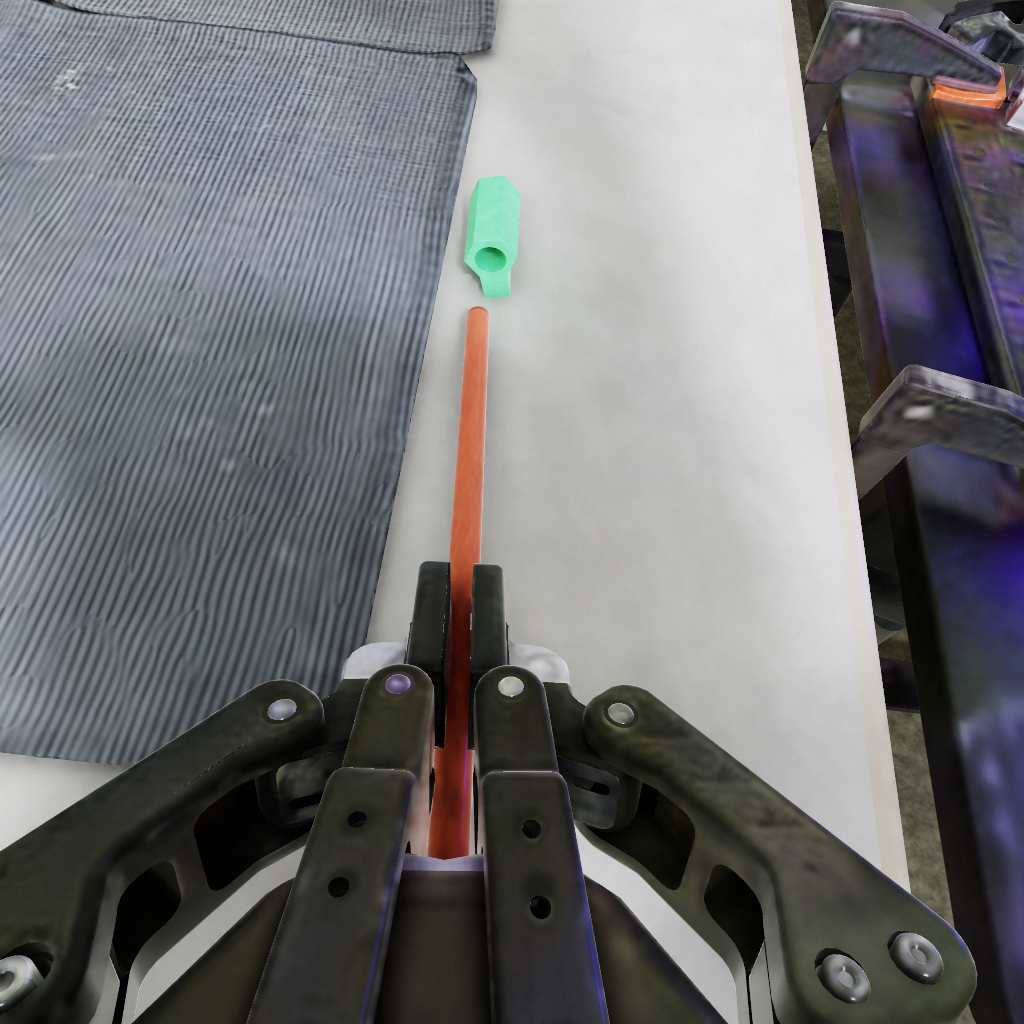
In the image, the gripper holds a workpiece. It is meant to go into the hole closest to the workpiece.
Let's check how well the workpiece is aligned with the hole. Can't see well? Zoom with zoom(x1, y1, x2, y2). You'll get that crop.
zoom(410, 190, 620, 400)
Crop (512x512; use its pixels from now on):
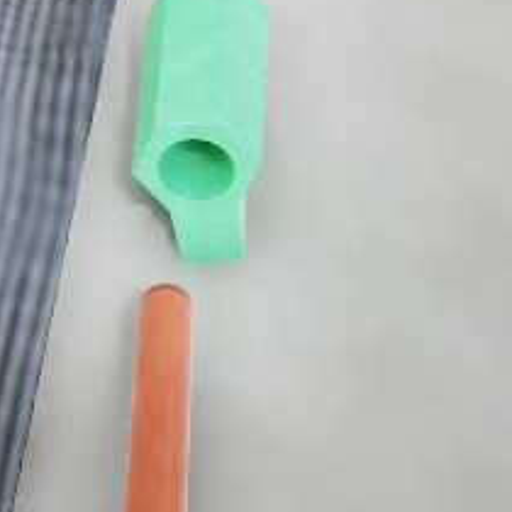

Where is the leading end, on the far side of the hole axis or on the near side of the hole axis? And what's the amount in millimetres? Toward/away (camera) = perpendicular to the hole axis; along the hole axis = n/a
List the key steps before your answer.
Leading end at (166, 305), hole at (196, 170)
Gap along the axis ≈ 22.4 mm
Pushed straight in, it lands at (175, 196)
Its miss has a component of 27.7 px to the far side
Scale that way ≈ 5.08 px/mm
Offset = 27.7 / 5.08 = 5.5 mm
Final answer: 5.5 mm to the far side

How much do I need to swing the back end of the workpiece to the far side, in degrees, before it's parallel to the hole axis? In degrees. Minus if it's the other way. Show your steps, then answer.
Leading end at (166, 305)
30 mm back along its center line: (159, 431)
If it were straight, that would be at (153, 468)
The difference has a component of 32.7 px to the near side
At about 4.59 px/mm, that's 32.7 / 4.59 = 7.1 mm
Its back end leans asin(7.1 / 30) = 14° that way, so its leading end points to the far side
Final answer: 14

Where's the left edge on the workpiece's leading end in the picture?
(139, 303)

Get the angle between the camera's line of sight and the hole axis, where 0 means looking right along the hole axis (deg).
43

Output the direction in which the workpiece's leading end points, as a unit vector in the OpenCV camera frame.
[0.00, -0.76, 0.66]
